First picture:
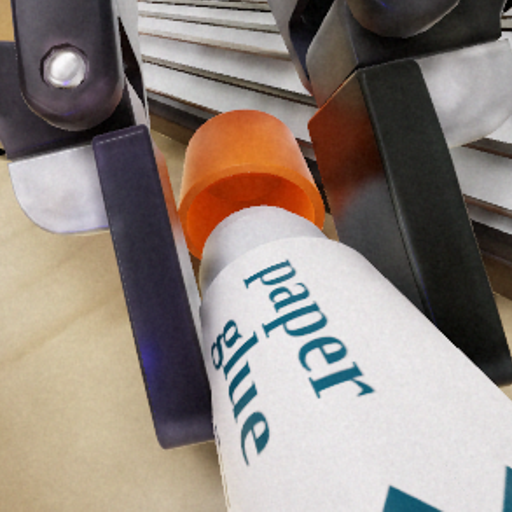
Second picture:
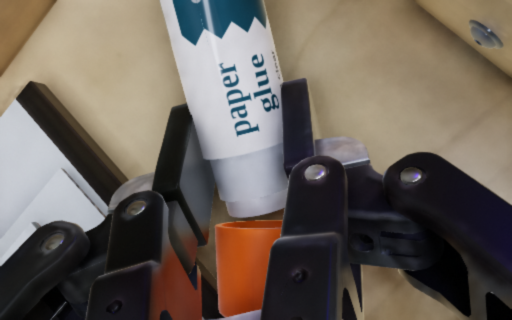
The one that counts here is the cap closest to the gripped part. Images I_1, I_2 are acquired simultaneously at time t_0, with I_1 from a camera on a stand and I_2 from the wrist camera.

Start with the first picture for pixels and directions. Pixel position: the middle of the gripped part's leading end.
(257, 257)
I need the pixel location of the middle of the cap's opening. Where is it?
(248, 224)
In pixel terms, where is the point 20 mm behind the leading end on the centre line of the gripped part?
(296, 332)
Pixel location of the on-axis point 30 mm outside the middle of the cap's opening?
(268, 379)
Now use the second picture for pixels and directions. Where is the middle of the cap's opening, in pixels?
(265, 224)
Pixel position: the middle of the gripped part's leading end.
(264, 204)
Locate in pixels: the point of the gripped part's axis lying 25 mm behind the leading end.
(242, 118)
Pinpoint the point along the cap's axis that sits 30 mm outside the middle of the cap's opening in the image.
(263, 115)
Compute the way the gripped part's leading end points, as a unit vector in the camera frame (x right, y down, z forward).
[0.24, 0.95, 0.17]
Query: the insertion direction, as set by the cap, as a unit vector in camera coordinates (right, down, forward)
[0.02, 1.00, -0.03]
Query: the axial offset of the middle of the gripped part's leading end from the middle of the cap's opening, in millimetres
5
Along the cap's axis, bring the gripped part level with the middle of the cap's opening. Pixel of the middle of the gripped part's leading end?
(264, 223)
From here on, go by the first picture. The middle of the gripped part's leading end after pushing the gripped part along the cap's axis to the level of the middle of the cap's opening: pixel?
(255, 237)
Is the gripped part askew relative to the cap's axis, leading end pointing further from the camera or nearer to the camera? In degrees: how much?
14.1 degrees further
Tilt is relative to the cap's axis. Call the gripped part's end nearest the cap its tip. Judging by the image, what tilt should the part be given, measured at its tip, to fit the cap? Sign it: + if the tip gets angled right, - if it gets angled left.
10.6°
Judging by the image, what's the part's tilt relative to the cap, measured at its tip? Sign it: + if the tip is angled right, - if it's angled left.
-10.6°
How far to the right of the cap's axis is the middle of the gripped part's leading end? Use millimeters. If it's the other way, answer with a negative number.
+1
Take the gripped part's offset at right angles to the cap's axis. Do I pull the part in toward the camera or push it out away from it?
Pull it in toward the camera, 4 mm.
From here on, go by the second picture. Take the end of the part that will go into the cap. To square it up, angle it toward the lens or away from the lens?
Toward the lens
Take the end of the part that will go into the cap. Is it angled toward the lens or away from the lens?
Away from the lens
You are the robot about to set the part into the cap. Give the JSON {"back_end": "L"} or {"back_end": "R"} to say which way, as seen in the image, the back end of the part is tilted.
{"back_end": "L"}
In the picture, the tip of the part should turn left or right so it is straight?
left
